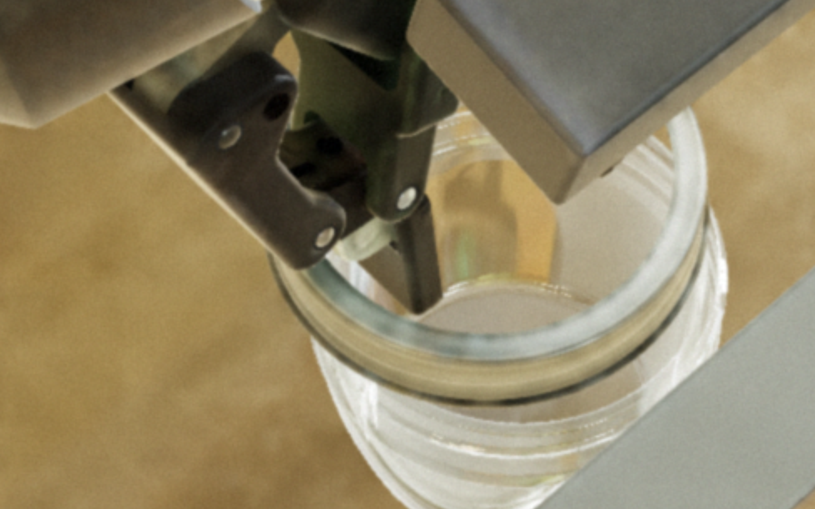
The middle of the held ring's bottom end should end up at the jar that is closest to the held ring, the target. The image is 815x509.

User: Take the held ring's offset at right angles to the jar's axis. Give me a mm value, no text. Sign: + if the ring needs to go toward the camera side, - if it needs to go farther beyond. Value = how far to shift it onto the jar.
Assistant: -2.5
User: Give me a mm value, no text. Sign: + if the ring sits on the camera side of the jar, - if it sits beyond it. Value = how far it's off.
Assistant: 2.5
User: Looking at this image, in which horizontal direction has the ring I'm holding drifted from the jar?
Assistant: To the left.
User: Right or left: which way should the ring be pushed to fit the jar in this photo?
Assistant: It should be pushed to the right.
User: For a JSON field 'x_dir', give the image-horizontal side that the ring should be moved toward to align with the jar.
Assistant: right
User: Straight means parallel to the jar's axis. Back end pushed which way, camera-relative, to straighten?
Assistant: Away from the camera.
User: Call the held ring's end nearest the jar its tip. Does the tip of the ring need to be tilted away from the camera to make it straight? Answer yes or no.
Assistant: no
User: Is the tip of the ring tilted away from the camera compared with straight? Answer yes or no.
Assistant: yes
